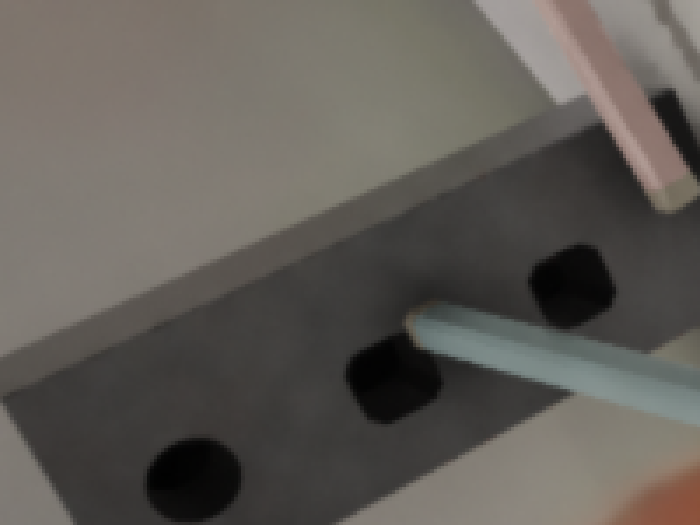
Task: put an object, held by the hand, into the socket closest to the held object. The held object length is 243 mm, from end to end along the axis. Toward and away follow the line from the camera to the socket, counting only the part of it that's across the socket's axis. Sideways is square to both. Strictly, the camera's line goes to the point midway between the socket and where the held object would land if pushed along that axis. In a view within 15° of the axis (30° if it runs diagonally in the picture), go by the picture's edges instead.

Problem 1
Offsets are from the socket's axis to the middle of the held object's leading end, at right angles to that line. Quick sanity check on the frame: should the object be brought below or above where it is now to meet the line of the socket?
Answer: Below

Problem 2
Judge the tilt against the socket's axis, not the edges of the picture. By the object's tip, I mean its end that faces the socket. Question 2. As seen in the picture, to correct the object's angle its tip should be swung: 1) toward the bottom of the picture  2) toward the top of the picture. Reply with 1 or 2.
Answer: 2

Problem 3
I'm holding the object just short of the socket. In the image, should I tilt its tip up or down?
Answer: Up

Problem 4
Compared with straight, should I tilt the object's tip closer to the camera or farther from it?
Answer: Farther from the camera.
